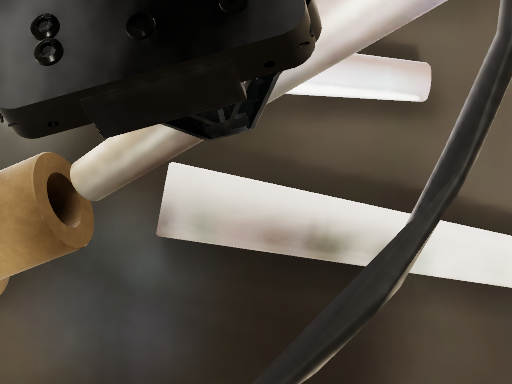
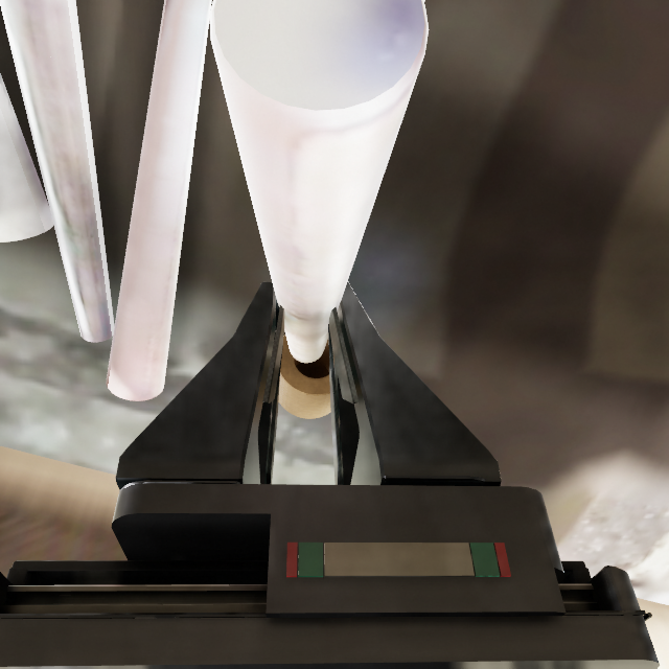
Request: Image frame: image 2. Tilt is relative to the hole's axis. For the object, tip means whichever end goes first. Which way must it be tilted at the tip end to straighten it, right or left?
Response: left
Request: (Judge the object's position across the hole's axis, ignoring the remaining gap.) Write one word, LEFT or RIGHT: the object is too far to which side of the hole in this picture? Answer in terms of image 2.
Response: LEFT
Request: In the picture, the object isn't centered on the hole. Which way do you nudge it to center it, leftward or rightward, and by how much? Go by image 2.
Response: Rightward, 4 mm
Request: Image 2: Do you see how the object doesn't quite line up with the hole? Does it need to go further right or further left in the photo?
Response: It needs to go further right.
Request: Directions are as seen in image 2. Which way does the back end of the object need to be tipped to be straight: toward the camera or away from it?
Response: The back end needs to be tipped away from the camera.
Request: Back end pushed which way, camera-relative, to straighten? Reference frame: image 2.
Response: Away from the camera.
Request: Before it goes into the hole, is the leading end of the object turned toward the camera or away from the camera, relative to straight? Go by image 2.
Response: away
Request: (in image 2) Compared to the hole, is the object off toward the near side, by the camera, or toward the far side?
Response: Toward the far side, 1 mm.
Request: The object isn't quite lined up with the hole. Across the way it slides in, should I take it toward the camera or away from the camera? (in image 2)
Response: toward
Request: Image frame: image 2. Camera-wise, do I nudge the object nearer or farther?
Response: nearer
